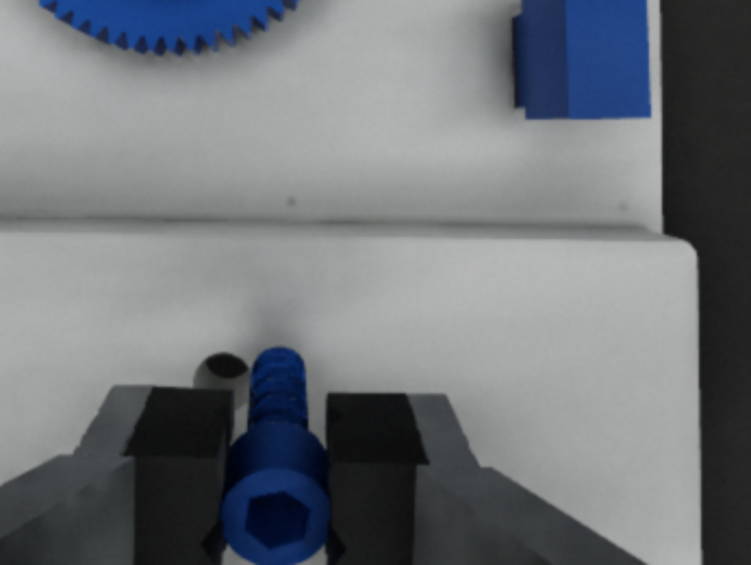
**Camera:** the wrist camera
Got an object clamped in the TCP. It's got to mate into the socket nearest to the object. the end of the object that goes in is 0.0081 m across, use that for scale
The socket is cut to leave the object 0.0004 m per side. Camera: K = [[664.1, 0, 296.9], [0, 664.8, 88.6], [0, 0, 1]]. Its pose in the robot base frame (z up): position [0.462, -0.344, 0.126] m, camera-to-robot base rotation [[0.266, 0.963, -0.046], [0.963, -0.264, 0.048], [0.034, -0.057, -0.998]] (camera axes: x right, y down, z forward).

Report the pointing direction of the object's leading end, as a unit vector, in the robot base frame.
[-0.21, 0.07, -0.97]
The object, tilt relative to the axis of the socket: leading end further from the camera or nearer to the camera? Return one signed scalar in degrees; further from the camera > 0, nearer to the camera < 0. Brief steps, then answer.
If it were straight, the object would be seen about 20° from end-on
It's seen about 32° from end-on
Its rear end leans 32 - 20 = 12° further from the camera, so its leading end points nearer to the camera
Answer: -12
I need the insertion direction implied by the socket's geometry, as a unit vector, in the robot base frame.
[0.00, 0.00, -1.00]
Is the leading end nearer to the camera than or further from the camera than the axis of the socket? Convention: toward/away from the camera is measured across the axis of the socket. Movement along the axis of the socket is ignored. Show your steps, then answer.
Leading end at [278, 369], socket at [223, 383]
Gap along the axis ≈ 2.5 mm
Pushed straight in, it lands at [278, 363]
Its miss has a component of 24.7 px nearer to the camera
Scale that way ≈ 6.63 px/mm
Offset = 24.7 / 6.63 = 3.7 mm
Answer: Nearer
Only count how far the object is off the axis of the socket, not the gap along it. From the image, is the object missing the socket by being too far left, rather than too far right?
No
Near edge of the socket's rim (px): [225, 353]
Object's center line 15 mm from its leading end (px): [277, 437]
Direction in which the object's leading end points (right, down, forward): [-0.02, -0.17, 0.99]
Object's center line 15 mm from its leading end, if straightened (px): [279, 411]
